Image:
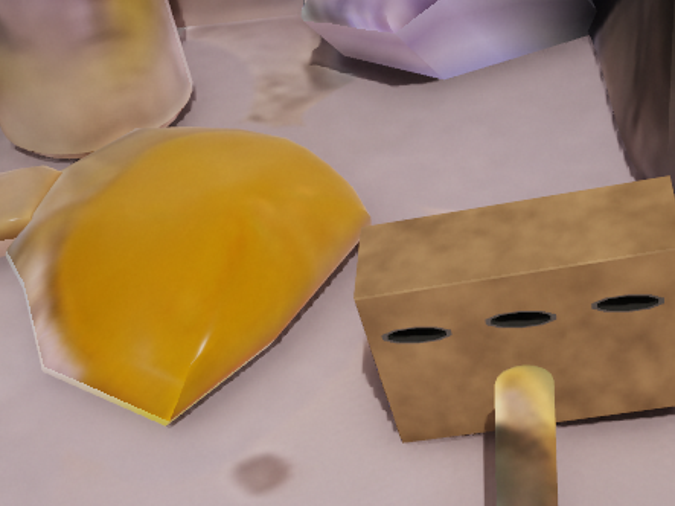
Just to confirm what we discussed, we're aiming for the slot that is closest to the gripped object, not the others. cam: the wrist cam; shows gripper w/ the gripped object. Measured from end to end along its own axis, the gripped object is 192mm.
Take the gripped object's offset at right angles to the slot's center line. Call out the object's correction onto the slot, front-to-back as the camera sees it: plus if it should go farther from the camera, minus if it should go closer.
-0.9 mm
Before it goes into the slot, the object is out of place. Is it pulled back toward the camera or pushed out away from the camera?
Pushed out
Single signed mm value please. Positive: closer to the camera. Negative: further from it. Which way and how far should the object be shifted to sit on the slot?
0.9
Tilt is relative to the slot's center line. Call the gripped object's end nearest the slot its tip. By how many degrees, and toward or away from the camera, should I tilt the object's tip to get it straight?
9 degrees, away from the camera.
